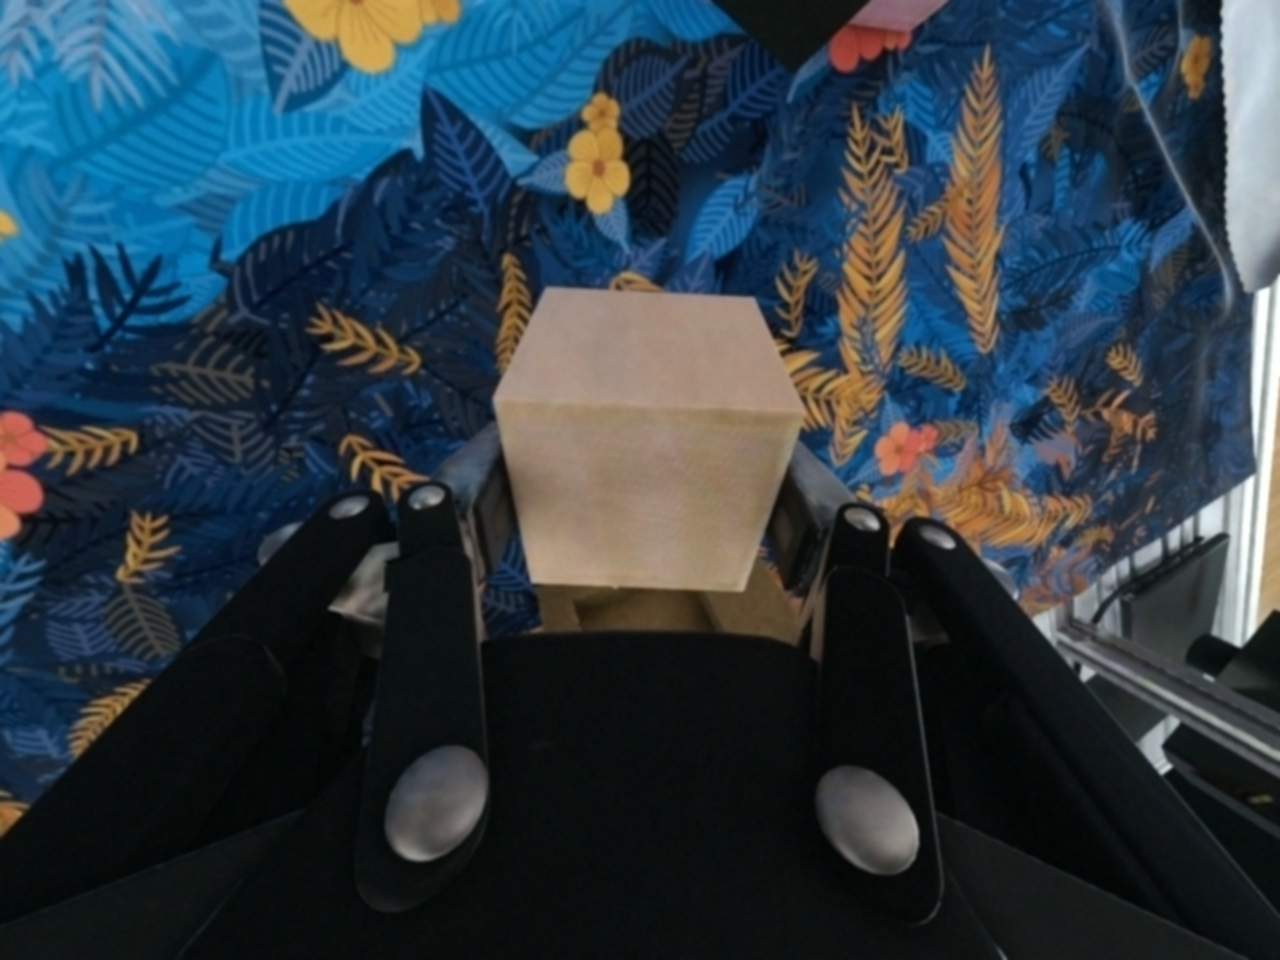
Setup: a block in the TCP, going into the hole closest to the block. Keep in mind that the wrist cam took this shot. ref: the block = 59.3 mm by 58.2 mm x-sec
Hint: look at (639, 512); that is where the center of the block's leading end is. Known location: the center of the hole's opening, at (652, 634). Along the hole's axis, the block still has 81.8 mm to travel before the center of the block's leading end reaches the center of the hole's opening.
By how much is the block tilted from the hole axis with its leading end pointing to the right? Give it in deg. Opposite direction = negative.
-7
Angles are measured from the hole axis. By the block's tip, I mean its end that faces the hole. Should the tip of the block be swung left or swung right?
It should be swung right.
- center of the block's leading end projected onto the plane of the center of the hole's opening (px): (653, 633)
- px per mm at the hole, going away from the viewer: 2.1
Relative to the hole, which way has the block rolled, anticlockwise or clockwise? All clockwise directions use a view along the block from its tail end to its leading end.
clockwise
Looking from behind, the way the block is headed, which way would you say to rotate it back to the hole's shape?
Counterclockwise.
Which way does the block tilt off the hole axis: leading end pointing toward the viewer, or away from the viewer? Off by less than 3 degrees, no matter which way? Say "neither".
neither
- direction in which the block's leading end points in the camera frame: [-0.04, 0.74, 0.68]
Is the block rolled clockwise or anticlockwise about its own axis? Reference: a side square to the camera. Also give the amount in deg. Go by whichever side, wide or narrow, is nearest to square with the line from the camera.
1 degree anticlockwise
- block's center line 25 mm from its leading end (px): (643, 452)
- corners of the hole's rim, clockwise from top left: (571, 601), (689, 562), (746, 673), (604, 729)
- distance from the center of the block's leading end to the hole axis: 0.8 mm
